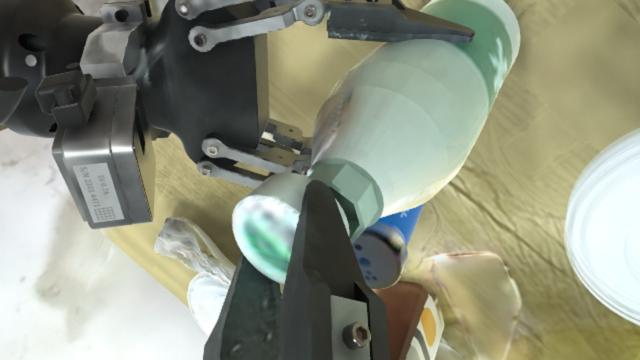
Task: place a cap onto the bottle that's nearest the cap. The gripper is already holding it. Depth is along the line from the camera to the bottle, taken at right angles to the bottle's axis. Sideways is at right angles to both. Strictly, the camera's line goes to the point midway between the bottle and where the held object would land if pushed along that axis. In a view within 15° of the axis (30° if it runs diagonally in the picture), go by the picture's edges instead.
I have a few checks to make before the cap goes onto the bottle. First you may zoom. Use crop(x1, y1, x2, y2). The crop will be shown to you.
crop(220, 100, 410, 290)
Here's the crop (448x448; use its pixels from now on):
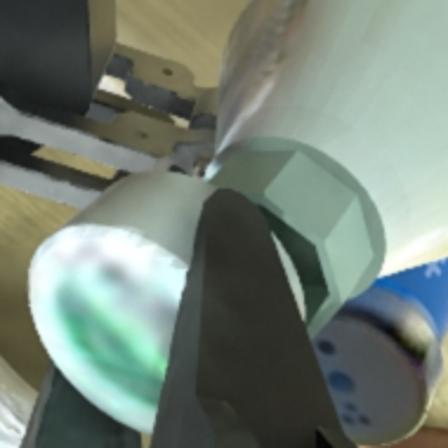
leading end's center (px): (195, 275)
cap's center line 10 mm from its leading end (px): (152, 321)
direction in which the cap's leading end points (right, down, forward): [0.48, -0.48, 0.73]
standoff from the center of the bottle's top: 9 mm
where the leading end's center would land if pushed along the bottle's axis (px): (229, 232)
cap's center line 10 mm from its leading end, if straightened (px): (155, 324)
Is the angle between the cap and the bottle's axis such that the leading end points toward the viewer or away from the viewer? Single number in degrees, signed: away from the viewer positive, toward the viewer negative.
+0.6
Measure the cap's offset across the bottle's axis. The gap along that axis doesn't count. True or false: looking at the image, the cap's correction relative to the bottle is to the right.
True
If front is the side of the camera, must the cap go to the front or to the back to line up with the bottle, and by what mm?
To the back, 3 mm.
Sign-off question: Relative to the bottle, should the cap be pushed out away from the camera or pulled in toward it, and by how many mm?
Out away from the camera, 3 mm
